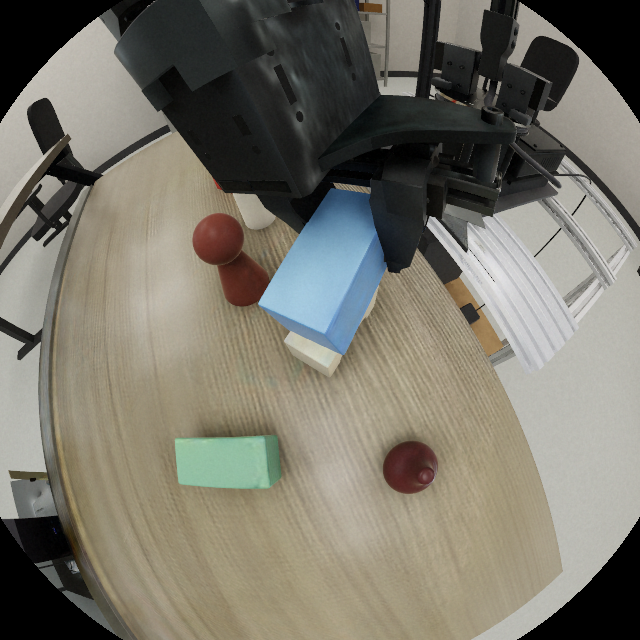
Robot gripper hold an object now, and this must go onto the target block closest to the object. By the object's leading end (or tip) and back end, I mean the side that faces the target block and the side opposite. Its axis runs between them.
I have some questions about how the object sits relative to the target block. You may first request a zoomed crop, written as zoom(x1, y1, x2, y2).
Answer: zoom(160, 160, 430, 430)
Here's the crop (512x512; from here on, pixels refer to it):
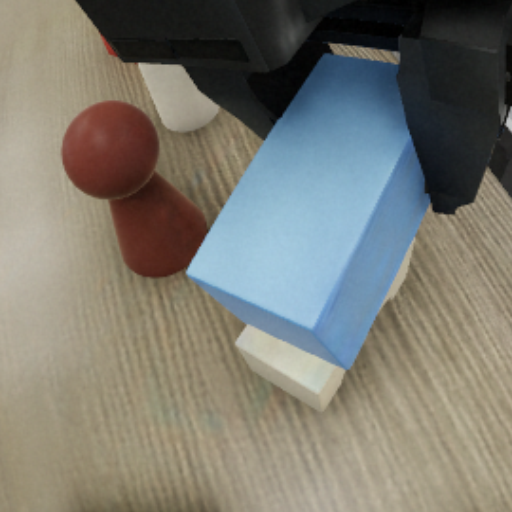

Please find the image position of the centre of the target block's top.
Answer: [329, 286]

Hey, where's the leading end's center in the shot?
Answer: [351, 235]

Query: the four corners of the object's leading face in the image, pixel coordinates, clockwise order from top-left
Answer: [350, 129], [452, 154], [349, 372], [242, 322]

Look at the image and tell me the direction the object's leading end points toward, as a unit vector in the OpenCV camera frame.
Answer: [0.31, 0.35, 0.88]

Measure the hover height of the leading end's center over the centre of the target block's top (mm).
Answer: 35.9 mm

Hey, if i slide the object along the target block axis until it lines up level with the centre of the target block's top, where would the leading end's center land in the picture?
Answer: [349, 297]

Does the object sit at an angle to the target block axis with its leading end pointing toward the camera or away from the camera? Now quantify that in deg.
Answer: away, 1.5°

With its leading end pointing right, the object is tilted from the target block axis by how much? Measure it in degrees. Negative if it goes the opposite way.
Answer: 13.7

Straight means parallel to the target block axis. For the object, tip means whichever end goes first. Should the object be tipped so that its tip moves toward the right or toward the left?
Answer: Its tip should move toward the left.

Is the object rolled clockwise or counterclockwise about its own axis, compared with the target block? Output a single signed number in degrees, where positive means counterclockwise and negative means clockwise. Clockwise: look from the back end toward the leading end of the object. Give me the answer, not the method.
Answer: 3.3

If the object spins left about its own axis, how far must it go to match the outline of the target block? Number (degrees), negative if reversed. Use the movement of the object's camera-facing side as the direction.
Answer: 3.3

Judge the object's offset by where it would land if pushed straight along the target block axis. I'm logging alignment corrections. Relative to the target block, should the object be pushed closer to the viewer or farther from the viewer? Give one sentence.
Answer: It should be pushed farther from the viewer.
